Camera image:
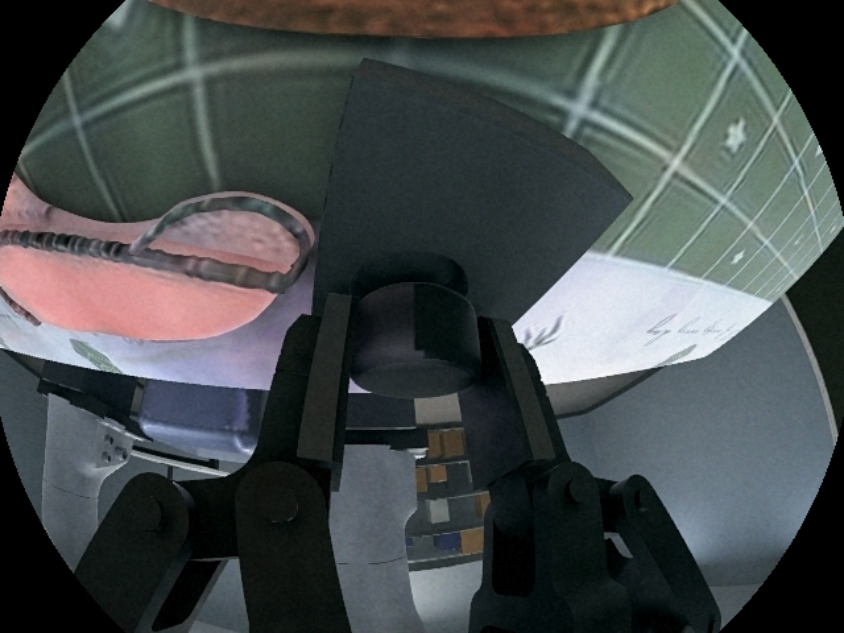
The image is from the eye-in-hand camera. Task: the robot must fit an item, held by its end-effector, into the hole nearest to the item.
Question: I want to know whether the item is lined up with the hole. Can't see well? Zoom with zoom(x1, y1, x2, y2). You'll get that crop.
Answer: zoom(300, 200, 550, 450)
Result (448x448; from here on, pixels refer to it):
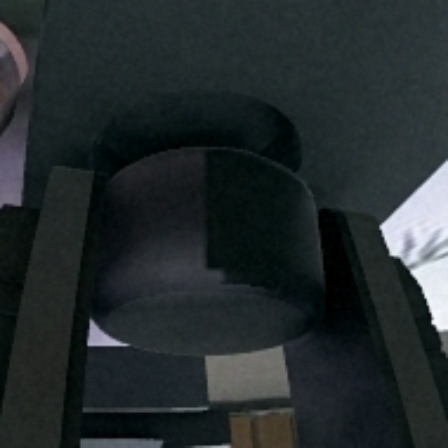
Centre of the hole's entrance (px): (196, 167)
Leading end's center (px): (205, 206)
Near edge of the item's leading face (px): (200, 139)
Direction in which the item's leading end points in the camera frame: [-0.02, -0.85, 0.52]
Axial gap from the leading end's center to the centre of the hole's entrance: 6.6 mm
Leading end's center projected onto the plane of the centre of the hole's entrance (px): (202, 168)
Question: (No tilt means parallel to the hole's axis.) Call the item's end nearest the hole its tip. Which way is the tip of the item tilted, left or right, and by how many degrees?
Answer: Right, 4 degrees
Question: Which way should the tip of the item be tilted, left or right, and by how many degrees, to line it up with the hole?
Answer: Left, 4 degrees
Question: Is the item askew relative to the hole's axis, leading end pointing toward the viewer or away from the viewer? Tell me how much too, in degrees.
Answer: 2° toward
